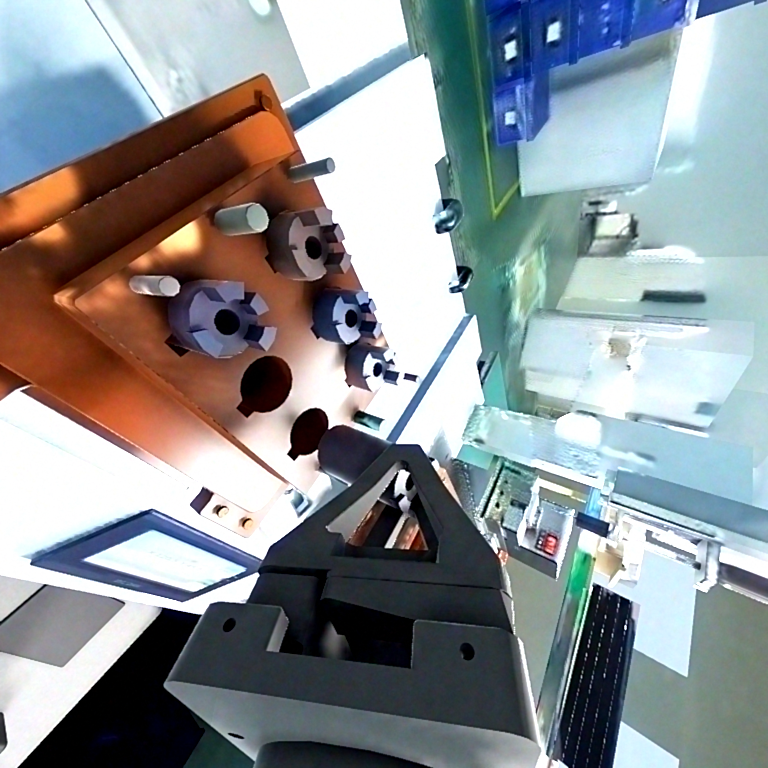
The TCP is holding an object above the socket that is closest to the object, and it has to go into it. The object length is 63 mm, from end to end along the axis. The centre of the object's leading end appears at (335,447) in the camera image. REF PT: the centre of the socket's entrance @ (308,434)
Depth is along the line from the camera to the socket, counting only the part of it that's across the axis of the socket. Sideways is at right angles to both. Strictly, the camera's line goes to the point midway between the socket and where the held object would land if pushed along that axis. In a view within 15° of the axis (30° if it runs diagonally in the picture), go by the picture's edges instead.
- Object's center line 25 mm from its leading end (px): (368,462)
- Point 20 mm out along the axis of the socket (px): (332,445)
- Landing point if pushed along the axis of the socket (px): (316,438)

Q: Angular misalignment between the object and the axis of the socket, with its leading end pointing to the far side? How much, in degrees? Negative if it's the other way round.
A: -0.1

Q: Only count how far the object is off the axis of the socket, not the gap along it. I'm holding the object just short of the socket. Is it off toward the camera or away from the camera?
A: It's off away from the camera.

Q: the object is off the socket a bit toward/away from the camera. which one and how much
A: away, 7.1 mm

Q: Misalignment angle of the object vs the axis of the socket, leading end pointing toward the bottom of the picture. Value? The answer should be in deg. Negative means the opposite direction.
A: 0.2

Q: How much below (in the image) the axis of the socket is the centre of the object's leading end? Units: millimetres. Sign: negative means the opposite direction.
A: 0.3
